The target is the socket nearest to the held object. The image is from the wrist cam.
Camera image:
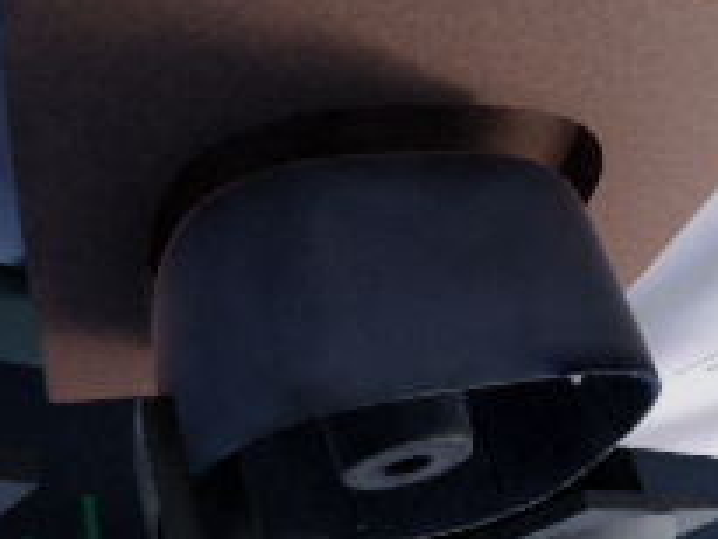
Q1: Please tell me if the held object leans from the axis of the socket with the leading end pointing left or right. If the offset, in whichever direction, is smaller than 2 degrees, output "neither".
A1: neither

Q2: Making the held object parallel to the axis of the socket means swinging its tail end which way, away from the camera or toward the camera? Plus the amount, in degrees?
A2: Away, 1 degree
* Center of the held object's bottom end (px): (356, 271)
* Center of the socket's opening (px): (370, 248)
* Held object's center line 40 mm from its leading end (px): (408, 465)
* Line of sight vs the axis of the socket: 61 degrees
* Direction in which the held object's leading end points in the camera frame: [-0.22, -0.85, 0.47]
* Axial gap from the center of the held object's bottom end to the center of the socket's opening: 4.1 mm
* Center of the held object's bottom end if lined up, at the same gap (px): (375, 267)
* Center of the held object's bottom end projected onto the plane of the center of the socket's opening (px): (351, 253)
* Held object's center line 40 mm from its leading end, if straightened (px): (402, 468)
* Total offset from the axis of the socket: 3.8 mm
